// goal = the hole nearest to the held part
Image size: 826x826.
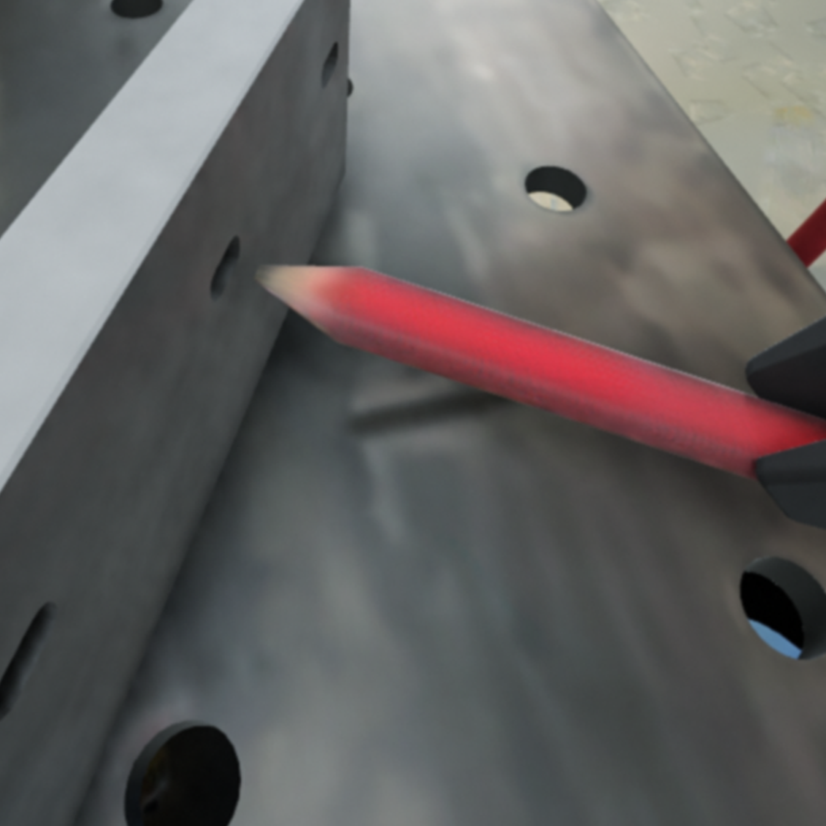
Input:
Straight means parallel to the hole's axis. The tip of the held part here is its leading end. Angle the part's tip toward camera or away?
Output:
away
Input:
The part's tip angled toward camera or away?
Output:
toward
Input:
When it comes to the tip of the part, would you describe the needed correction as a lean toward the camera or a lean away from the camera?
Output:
Away
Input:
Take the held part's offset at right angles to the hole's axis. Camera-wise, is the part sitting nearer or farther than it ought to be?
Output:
farther
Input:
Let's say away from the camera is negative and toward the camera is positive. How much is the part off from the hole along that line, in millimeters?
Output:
-5.9 mm
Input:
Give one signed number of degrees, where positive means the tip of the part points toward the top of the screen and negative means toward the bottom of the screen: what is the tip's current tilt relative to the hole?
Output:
4
